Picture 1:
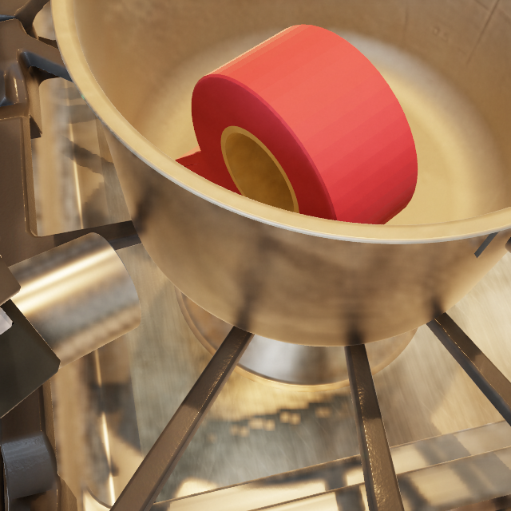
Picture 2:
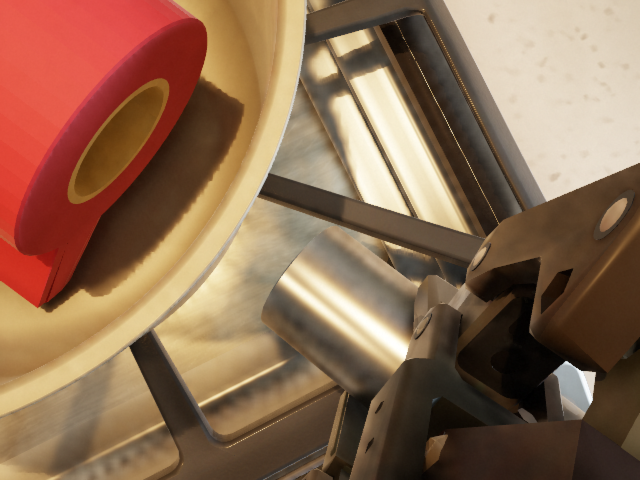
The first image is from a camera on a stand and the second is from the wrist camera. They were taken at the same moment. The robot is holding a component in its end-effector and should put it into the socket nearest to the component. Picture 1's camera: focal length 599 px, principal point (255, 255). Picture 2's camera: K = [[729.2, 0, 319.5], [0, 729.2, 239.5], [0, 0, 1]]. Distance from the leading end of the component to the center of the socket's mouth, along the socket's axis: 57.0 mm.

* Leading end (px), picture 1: (112, 280)
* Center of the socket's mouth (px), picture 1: (258, 179)
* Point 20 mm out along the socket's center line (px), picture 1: (210, 212)
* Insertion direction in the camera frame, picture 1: [0.76, -0.56, 0.33]
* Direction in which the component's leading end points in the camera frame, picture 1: [0.76, -0.40, 0.52]
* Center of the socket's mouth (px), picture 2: (120, 142)
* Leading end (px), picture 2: (300, 274)
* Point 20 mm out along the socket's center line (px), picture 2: (183, 189)
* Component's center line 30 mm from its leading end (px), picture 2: (393, 347)
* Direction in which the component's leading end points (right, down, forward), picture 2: [-0.77, -0.59, 0.24]
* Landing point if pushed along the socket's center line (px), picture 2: (122, 140)
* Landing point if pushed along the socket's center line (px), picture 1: (259, 181)
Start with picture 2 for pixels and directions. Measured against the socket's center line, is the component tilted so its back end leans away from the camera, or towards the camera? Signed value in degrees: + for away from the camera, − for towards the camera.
-14.2
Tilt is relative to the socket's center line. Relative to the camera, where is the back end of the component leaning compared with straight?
Toward the camera
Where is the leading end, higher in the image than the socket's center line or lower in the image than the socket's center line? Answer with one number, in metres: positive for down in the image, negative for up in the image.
-0.0005
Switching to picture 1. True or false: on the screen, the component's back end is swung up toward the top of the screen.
True
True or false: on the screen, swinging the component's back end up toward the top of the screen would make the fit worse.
True
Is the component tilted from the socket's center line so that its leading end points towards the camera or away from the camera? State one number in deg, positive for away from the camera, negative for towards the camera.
11.4
